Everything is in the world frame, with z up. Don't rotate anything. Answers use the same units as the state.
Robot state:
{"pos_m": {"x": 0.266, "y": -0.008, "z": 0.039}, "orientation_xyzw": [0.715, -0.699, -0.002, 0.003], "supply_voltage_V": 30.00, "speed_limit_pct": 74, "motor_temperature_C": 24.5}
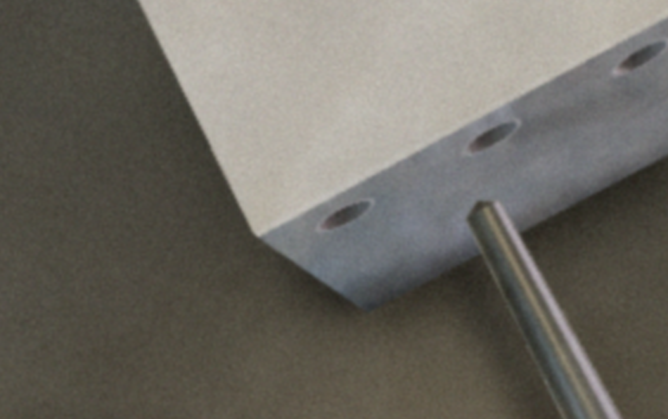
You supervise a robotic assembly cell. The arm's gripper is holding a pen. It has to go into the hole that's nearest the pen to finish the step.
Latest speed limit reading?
74%
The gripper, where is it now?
{"x": 0.266, "y": -0.008, "z": 0.039}
